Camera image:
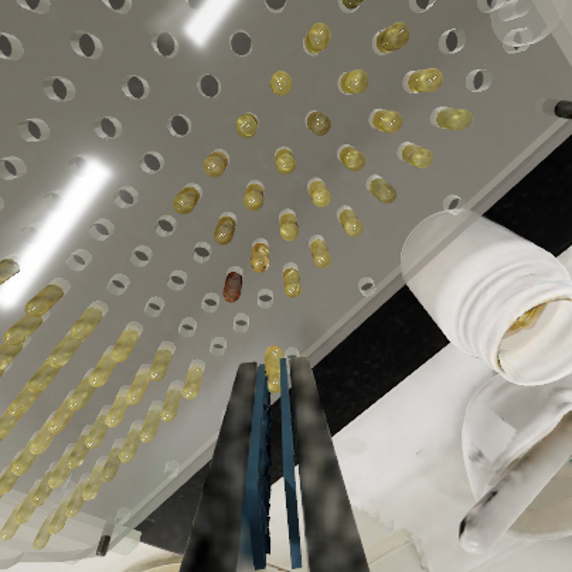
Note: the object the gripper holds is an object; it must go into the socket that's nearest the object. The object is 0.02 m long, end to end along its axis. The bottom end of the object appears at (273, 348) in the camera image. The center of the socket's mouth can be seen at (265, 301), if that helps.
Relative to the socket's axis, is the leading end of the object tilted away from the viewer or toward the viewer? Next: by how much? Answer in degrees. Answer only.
Toward, 1°

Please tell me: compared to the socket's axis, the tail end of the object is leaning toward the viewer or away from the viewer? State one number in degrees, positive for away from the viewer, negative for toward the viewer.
1

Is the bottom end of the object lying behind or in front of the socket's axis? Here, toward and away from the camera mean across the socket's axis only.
Behind

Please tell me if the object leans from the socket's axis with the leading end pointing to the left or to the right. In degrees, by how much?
Left, 1°

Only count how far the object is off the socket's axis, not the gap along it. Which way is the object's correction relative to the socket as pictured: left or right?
Left
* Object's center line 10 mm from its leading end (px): (274, 368)
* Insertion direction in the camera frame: [-0.12, -0.45, 0.88]
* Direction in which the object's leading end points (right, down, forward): [-0.13, -0.46, 0.88]
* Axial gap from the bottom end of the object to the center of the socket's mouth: 26.1 mm
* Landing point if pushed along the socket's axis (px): (273, 309)
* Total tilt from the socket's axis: 1°
